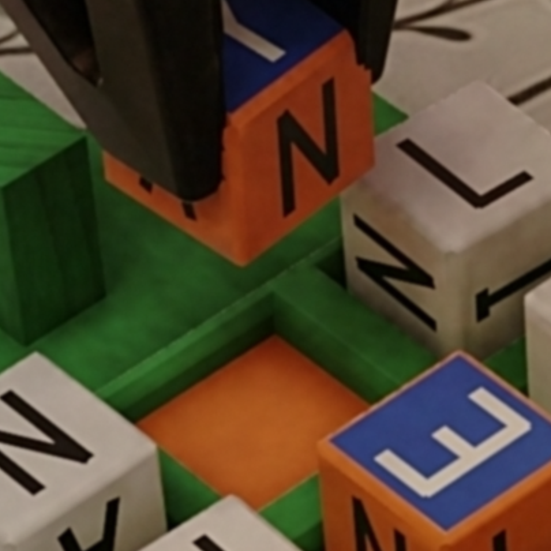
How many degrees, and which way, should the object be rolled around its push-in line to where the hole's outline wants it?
5.3° clockwise.
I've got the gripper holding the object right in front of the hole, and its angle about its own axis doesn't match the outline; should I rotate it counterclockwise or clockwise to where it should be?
Rotate it 5.3° clockwise.
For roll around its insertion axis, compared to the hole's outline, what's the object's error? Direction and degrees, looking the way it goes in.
Counterclockwise 5.3°
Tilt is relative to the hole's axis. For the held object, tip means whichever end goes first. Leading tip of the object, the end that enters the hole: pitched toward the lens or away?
Away
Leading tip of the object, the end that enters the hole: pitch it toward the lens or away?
Toward the lens
